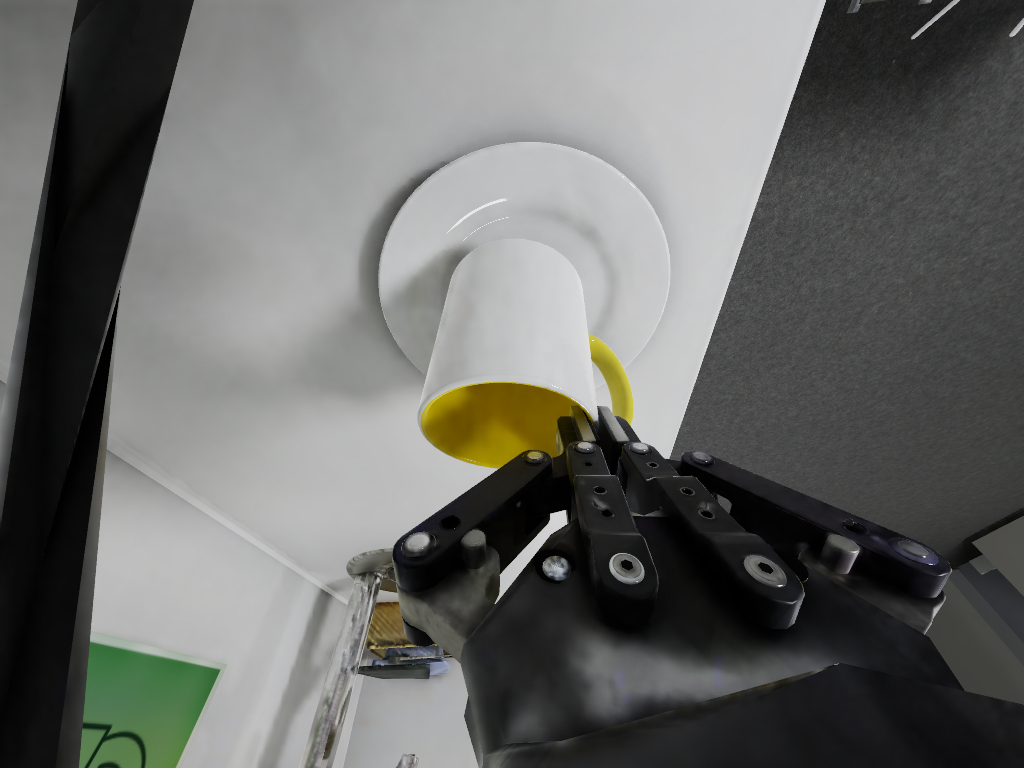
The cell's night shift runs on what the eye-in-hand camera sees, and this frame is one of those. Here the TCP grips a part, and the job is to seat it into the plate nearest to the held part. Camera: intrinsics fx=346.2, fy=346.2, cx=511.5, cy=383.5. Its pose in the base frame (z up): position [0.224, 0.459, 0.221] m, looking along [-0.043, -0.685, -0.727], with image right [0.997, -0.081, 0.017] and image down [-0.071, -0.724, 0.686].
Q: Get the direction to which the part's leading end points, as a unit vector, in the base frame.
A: [0.08, 0.15, -0.98]
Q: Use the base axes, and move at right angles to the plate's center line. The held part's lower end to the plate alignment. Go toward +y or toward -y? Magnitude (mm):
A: -y, 15 mm
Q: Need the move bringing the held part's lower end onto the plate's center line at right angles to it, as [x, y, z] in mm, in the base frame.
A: [4.8, -14.9, 0.0]
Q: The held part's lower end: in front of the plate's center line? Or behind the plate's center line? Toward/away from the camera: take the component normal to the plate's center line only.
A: in front
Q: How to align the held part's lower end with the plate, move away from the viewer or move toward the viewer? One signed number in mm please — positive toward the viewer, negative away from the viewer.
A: -15
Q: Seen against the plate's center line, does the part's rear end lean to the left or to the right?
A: left
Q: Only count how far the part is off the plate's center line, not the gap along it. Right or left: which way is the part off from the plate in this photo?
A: It's off to the left.
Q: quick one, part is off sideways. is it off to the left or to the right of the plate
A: to the left
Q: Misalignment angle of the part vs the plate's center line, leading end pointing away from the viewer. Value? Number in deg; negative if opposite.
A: -9
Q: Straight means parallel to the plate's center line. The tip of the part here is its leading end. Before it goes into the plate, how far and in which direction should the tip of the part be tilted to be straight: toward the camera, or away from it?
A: 9° away from the camera
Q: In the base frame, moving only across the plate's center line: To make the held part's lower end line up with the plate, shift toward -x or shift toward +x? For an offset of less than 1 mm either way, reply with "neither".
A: +x
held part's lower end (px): (515, 298)
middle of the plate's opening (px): (524, 312)
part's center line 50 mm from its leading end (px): (512, 358)
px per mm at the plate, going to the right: 1.5
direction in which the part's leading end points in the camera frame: [0.05, -0.79, 0.61]
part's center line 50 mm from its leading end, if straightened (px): (518, 347)
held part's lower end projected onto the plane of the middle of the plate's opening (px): (515, 292)
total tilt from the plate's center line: 10°
